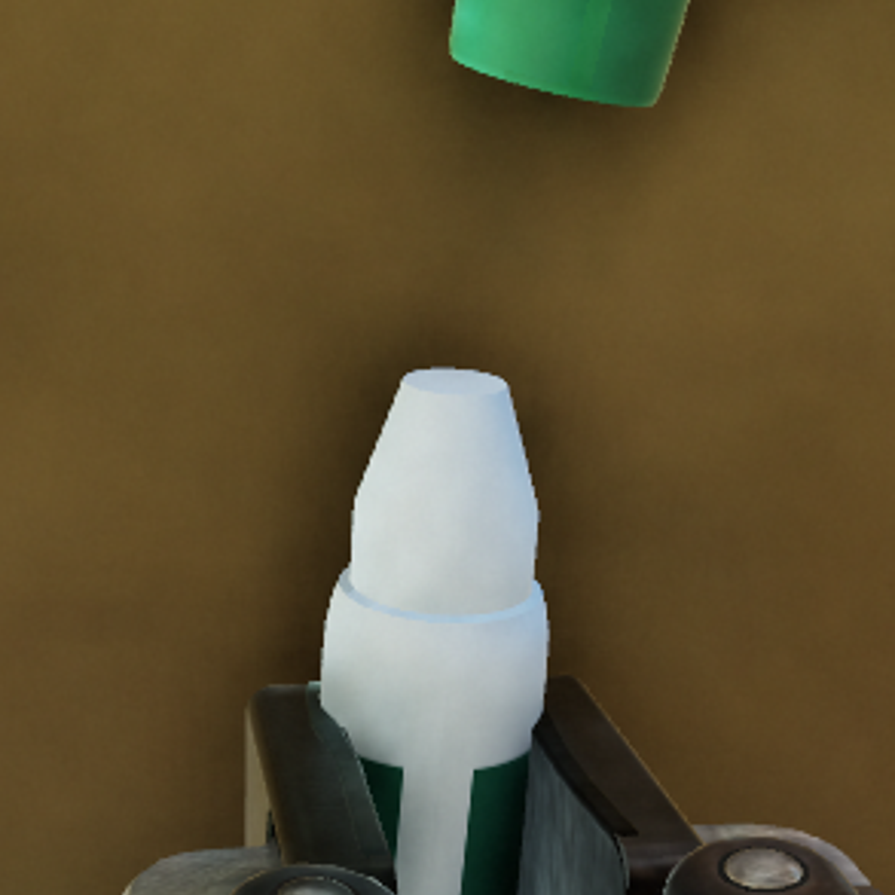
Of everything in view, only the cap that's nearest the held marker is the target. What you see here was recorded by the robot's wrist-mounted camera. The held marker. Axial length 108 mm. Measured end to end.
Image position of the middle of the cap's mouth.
[553, 77]

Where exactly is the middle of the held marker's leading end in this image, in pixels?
[455, 381]

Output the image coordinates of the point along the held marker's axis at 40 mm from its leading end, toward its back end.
[417, 850]

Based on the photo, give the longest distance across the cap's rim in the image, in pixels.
194 px

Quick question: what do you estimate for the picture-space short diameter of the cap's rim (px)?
26 px

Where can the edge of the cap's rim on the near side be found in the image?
[550, 91]

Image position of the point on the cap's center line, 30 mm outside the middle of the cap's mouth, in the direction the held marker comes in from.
[463, 449]

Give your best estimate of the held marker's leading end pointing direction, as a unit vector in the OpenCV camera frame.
[0.01, -0.97, -0.23]

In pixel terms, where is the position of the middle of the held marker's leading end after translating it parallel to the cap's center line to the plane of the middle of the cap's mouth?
[526, 76]

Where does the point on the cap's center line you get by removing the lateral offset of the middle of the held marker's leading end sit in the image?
[481, 378]

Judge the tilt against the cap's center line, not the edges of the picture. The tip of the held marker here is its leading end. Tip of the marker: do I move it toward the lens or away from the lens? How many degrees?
Toward the lens, 2°

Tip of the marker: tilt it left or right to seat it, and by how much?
Right by 10°

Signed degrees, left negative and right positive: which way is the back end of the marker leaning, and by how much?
+10°

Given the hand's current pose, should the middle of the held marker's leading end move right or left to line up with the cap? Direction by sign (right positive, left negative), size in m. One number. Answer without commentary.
+0.0019

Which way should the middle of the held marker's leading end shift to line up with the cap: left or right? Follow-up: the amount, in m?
right, 0.0019 m
